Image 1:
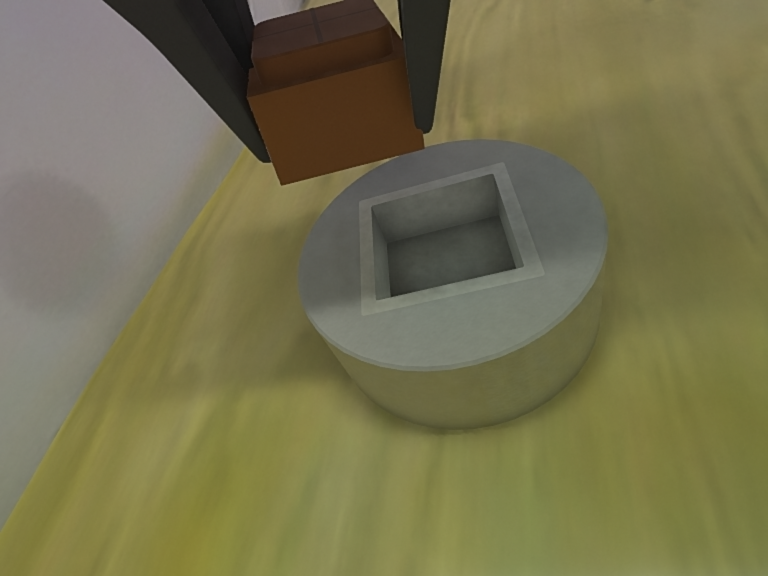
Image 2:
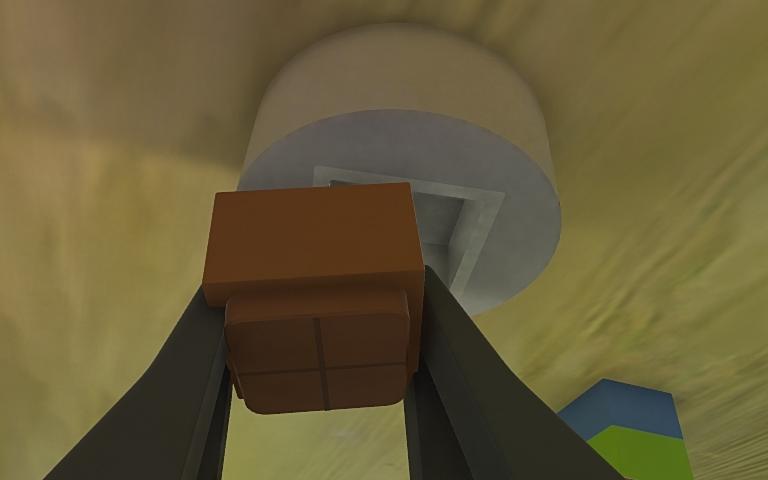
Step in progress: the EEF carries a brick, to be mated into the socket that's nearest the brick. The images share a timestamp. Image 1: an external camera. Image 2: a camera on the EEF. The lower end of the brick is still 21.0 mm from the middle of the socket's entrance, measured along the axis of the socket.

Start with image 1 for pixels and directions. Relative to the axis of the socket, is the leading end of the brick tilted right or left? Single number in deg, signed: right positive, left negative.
-7

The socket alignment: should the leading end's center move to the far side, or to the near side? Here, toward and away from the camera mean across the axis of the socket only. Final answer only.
near side

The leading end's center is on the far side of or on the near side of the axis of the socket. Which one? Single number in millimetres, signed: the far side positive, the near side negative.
+20.5

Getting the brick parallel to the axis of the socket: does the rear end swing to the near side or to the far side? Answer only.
near side

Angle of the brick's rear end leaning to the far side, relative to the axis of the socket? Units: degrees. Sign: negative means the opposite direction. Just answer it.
+4

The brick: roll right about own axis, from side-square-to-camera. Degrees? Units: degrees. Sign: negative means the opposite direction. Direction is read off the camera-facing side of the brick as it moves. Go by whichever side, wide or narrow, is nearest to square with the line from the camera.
0

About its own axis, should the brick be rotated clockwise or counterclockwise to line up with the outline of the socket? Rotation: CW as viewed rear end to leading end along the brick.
clockwise

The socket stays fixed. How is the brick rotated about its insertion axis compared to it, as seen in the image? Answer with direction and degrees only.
counterclockwise 9 degrees

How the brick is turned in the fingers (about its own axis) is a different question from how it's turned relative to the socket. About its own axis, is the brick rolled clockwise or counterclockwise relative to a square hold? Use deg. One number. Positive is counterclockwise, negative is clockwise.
+9
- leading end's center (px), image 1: (344, 134)
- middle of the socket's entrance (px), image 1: (438, 232)
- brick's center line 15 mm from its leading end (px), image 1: (327, 70)
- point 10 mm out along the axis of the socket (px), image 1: (429, 201)
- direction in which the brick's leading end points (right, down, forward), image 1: [0.18, 0.70, 0.69]
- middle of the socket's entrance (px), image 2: (395, 240)
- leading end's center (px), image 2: (320, 253)
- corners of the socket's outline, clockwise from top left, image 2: (330, 179), (485, 201), (449, 290), (318, 273)
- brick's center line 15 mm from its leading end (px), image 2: (321, 320)
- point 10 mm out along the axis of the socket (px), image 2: (393, 275)
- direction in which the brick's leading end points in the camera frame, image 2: [-0.08, -0.72, 0.69]
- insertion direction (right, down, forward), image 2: [0.05, -0.76, 0.64]
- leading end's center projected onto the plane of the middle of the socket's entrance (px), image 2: (331, 172)
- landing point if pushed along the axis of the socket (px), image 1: (371, 201)

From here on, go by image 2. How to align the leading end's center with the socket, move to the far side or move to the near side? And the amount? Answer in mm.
19.4 mm to the far side

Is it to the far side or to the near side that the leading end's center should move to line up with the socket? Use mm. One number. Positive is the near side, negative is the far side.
-19.4

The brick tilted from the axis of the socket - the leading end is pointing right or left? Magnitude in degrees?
7 deg left

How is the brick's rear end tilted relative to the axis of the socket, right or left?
right
